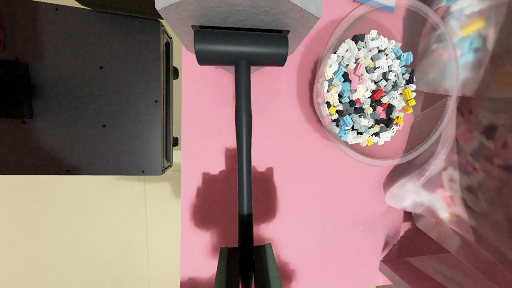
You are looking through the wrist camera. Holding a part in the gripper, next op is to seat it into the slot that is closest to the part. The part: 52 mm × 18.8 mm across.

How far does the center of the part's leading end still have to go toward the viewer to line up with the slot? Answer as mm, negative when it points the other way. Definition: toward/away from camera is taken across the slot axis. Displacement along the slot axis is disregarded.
-7.1
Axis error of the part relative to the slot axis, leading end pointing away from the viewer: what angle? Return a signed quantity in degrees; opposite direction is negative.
-1
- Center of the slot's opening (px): (241, 37)
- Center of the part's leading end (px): (241, 32)
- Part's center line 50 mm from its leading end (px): (243, 118)
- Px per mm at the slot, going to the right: 1.6
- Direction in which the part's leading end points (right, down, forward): [-0.01, -0.99, -0.14]
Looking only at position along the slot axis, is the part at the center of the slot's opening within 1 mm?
Yes
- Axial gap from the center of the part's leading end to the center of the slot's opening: 0.7 mm
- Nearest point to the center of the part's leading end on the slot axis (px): (241, 38)
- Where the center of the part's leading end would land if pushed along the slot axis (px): (241, 31)
